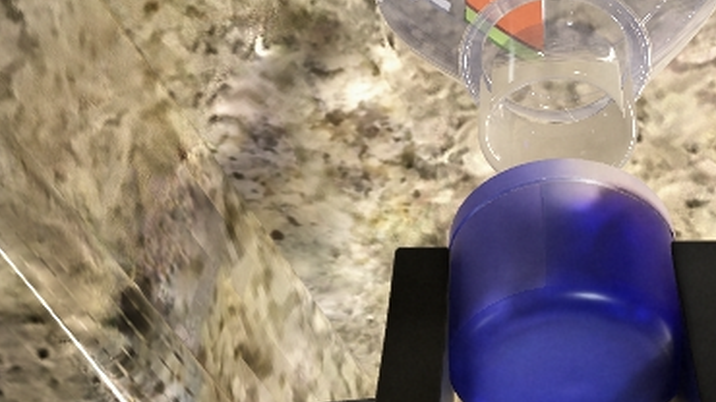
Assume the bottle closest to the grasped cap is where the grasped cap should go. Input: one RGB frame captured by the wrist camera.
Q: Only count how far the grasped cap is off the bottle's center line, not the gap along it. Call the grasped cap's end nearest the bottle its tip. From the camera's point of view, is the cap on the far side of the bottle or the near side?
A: The near side

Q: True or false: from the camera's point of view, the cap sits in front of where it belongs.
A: True

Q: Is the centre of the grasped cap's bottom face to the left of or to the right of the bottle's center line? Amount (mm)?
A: 0 mm

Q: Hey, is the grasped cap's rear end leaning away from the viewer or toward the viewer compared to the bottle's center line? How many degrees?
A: 0°
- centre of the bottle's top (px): [557, 134]
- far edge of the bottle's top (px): [559, 194]
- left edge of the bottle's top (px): [477, 137]
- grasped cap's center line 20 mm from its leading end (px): [567, 357]
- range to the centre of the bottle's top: 17.7 cm
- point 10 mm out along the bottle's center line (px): [559, 176]
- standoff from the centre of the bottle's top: 27 mm
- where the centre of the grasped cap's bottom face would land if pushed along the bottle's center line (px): [556, 120]
